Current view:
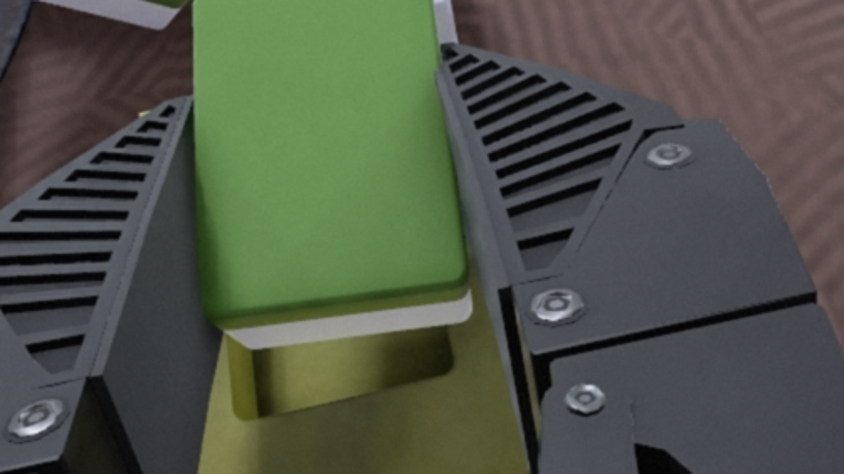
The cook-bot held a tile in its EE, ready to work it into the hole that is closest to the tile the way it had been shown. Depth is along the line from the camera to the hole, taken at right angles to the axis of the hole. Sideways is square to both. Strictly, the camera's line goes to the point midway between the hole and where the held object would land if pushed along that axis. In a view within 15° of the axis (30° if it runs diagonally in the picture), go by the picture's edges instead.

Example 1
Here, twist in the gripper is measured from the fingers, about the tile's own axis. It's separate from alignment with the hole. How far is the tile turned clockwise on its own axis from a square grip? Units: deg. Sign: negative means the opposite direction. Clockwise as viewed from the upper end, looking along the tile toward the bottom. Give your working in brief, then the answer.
Across its bottom, its midline runs from (238, 200) to (454, 172)
Square in the fingers, that would run from (239, 209) to (453, 164)
So it's rolled about 5° clockwise
=> 5
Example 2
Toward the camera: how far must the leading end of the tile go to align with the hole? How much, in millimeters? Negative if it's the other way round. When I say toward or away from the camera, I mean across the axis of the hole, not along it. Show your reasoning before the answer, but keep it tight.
Bottom at (346, 186), hole at (323, 253)
Gap along the axis ≈ 12.9 mm
Pushed straight in, it lands at (361, 216)
Its miss has a component of 13.0 px away from the camera
Scale that way ≈ 5.23 px/mm
Offset = 13.0 / 5.23 = 2.5 mm
=> 2.5
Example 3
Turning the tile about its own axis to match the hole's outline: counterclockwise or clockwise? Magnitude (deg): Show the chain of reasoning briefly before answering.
Across its bottom, its midline runs from (238, 200) to (454, 172)
Matched to the hole, that would run from (239, 209) to (453, 163)
So it's rolled about 5° clockwise
=> 5 deg counterclockwise
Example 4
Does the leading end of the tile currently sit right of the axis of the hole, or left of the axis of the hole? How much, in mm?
8.8 mm right
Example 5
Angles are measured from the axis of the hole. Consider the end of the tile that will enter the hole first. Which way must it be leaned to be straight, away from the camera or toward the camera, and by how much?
Toward the camera, 6°
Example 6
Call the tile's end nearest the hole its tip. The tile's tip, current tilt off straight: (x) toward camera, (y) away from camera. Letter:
y
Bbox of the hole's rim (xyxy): [208, 105, 456, 424]
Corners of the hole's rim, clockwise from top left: (208, 150), (400, 105), (456, 372), (234, 424)
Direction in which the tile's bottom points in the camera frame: [0.04, 0.39, 0.92]
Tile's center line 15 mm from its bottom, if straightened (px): (326, 145)
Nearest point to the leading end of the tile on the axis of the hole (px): (305, 225)
